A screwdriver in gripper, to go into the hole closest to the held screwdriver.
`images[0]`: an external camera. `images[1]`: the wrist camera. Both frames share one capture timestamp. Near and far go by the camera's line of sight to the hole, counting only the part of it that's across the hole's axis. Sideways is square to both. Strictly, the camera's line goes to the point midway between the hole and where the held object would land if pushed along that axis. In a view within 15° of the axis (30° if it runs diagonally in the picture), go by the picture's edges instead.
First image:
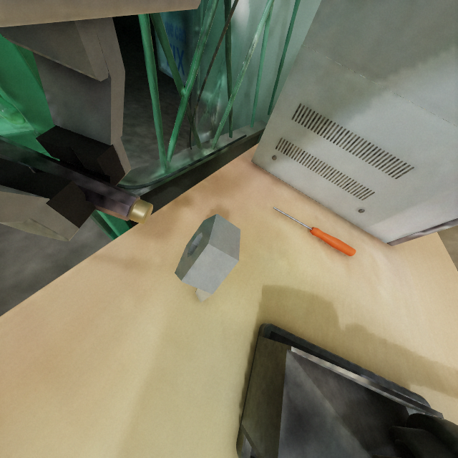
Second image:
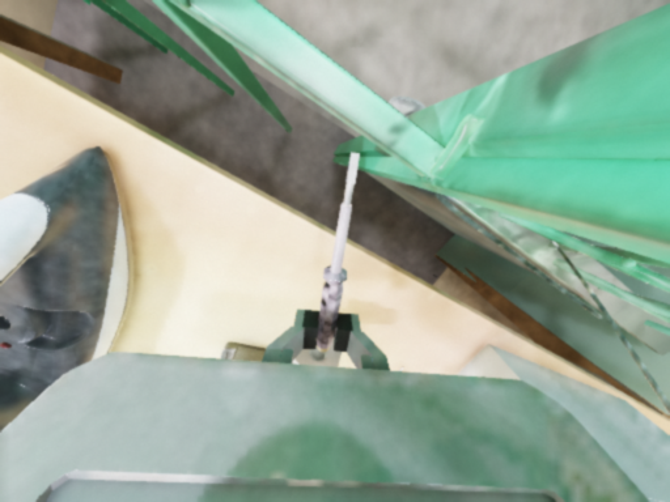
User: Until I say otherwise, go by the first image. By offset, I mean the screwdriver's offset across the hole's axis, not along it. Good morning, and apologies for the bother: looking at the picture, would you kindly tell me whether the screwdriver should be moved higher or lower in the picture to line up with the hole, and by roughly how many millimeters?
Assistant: Lower, by 2 mm
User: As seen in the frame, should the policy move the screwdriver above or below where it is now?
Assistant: Below
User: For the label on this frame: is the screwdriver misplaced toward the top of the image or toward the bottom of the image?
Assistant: Top
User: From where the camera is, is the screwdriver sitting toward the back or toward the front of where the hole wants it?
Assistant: front
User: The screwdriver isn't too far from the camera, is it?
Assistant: No, it isn't.
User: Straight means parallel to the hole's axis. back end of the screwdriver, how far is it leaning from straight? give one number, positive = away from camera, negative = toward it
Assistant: +2°
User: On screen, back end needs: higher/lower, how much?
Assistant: Higher, 8°
